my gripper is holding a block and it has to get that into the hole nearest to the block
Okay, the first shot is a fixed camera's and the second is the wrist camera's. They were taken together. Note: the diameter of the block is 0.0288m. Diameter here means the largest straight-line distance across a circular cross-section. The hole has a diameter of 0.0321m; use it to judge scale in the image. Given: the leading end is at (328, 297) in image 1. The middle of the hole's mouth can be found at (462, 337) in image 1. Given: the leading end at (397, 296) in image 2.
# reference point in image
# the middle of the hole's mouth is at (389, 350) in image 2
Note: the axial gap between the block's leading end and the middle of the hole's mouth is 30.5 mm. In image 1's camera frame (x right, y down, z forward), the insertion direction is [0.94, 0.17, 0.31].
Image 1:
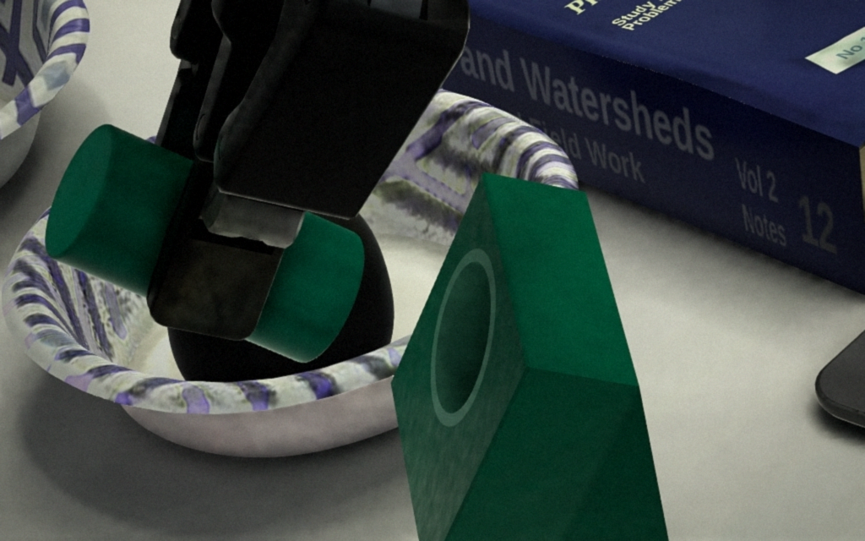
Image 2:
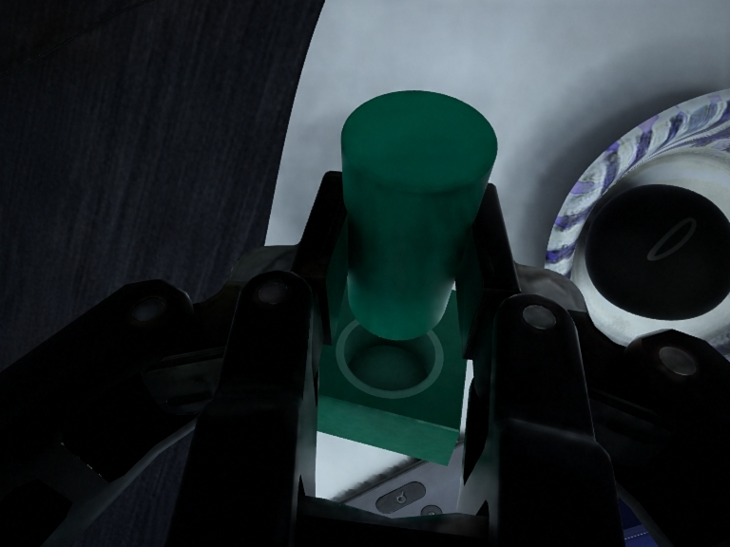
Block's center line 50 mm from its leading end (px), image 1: (112, 205)
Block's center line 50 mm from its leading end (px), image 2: (414, 167)
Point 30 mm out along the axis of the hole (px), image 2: (396, 289)
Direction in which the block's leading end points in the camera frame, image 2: [-0.01, 0.56, 0.83]
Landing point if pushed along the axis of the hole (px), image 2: (389, 358)
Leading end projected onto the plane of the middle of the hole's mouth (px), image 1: (467, 322)
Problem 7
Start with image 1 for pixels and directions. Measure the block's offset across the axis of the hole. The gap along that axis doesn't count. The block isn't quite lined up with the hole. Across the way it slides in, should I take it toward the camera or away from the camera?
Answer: away
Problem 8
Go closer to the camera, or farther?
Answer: Farther.
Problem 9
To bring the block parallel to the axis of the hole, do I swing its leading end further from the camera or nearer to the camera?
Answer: Nearer
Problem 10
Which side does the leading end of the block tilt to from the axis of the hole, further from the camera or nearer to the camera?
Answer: Further
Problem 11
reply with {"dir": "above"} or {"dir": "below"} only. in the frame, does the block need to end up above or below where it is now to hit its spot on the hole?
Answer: {"dir": "below"}
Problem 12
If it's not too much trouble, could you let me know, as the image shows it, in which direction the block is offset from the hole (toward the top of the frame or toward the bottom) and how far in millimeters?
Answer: Toward the top of the frame, 3.2 mm
